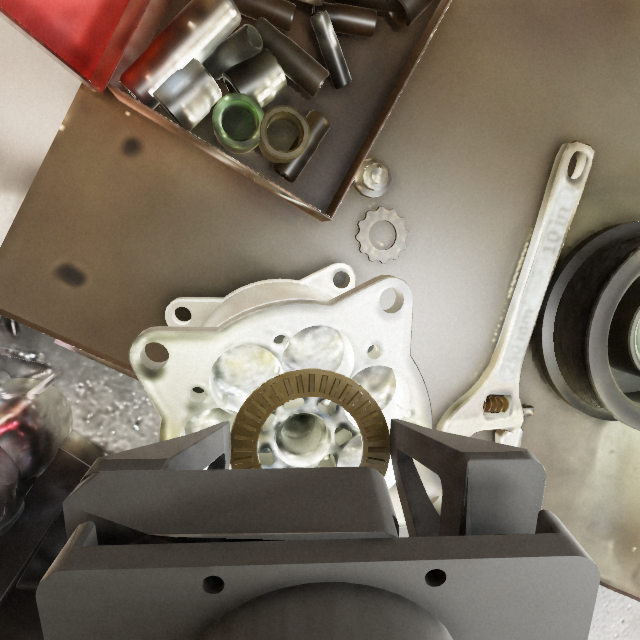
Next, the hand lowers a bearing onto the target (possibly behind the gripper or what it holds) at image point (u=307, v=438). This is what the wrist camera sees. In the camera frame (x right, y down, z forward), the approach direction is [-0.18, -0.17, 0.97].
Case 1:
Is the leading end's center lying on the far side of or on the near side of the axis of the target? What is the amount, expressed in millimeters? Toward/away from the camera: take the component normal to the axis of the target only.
0.5 mm to the near side
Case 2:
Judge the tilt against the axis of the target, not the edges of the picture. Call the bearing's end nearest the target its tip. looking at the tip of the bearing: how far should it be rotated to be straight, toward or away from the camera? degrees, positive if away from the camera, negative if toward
-8°
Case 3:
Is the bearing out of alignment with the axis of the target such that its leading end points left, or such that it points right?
right
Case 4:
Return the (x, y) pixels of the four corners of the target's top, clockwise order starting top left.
(120, 338), (419, 269), (459, 519), (199, 599)
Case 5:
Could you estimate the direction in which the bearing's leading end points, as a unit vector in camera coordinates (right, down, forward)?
[-0.04, -0.08, 1.00]
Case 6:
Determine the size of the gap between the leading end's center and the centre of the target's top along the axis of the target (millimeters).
9.6
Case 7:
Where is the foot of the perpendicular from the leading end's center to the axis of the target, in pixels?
(311, 448)
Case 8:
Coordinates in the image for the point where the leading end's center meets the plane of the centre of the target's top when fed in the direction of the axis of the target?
(306, 437)
